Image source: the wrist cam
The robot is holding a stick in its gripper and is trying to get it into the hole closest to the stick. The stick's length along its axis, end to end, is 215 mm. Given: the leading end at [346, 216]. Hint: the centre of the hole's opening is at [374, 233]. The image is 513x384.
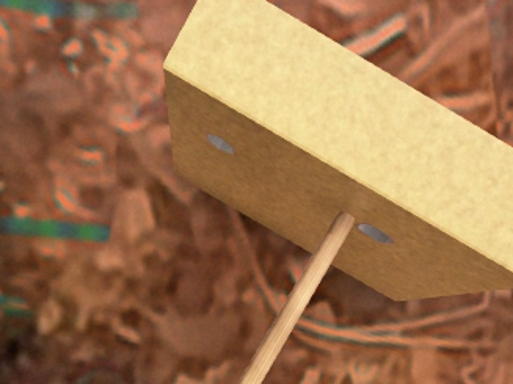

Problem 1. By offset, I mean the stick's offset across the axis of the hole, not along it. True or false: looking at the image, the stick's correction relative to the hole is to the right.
True
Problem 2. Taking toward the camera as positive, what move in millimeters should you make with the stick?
-6 mm
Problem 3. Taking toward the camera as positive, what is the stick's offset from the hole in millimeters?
6 mm
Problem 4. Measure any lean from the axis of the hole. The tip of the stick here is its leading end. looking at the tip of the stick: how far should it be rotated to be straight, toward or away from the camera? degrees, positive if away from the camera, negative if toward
-4°
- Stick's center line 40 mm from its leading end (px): [272, 343]
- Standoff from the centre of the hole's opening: 1 mm
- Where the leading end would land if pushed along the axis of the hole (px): [348, 212]
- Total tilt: 4 degrees
